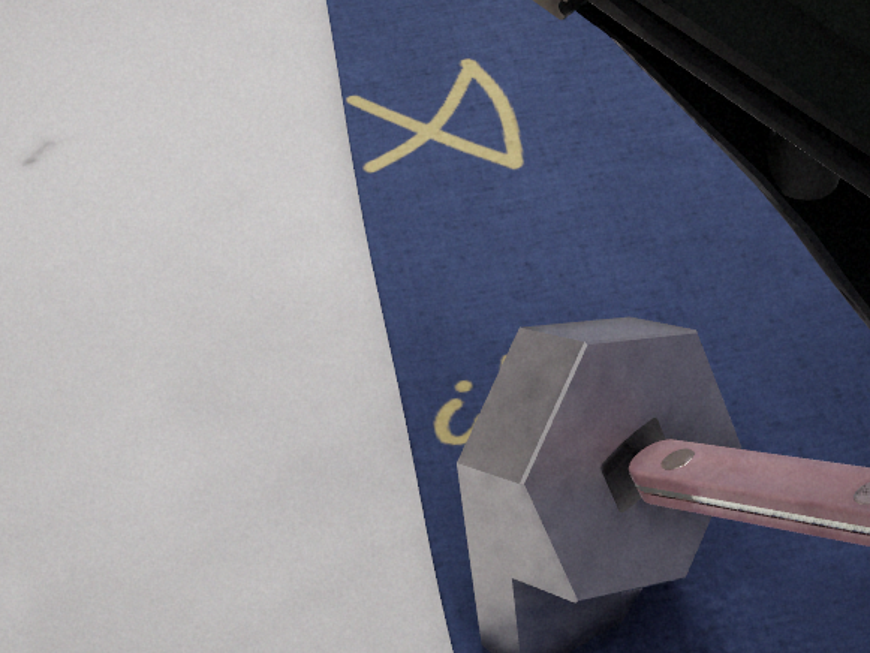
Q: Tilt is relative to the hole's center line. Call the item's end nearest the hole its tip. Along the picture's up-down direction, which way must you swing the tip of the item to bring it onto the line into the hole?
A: Upward
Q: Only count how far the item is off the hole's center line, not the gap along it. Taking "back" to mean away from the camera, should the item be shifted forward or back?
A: forward
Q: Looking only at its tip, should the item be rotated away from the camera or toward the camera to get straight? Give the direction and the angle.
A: Toward the camera, 3.9°
